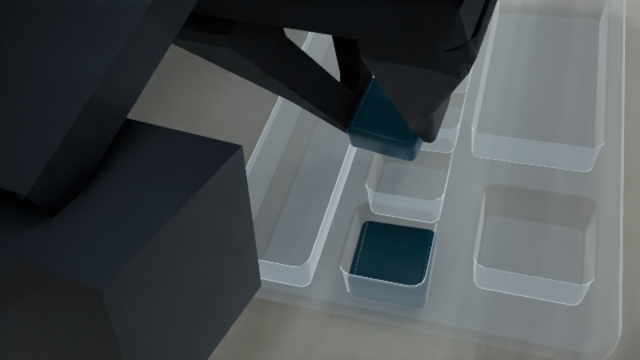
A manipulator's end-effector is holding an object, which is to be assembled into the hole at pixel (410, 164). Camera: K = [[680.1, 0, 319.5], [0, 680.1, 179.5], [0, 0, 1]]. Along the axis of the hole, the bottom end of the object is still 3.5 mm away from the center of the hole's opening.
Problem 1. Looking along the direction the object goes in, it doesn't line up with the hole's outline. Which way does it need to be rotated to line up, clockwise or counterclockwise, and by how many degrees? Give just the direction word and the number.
counterclockwise 9

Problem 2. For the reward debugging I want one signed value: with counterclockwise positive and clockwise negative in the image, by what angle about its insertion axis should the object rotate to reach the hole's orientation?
9°

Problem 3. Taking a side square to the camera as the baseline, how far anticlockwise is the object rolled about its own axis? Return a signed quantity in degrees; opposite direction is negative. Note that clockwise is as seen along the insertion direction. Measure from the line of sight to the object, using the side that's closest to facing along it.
-28

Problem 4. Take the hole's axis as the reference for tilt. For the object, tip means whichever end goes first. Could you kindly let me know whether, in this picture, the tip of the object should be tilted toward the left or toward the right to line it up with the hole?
The tip should be tilted toward the left.

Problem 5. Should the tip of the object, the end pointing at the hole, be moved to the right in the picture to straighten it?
No

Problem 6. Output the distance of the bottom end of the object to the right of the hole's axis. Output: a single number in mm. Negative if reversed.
-5

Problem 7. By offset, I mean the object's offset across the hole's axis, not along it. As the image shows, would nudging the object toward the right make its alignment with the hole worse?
No

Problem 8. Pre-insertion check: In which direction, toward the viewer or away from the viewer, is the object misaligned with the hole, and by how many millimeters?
Away from the viewer, 11 mm

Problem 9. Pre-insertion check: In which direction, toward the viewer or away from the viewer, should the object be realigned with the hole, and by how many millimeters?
Toward the viewer, 11 mm

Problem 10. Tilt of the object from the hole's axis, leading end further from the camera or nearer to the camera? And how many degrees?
10 degrees further

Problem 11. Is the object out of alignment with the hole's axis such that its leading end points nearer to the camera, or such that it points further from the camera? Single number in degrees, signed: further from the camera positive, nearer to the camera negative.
10

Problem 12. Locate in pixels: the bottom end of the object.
(393, 128)

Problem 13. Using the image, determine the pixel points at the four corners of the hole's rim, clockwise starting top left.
(381, 130), (456, 140), (442, 201), (362, 188)

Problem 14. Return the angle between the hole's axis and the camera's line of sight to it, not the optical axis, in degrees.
42

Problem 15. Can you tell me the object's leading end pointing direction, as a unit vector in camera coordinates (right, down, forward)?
[0.18, 0.50, 0.85]

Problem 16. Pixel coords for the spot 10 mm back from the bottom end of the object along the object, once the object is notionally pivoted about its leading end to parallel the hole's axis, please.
(392, 103)

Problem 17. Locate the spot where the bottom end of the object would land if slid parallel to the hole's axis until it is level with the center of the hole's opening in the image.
(393, 137)

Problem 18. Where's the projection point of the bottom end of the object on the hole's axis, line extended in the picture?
(410, 155)
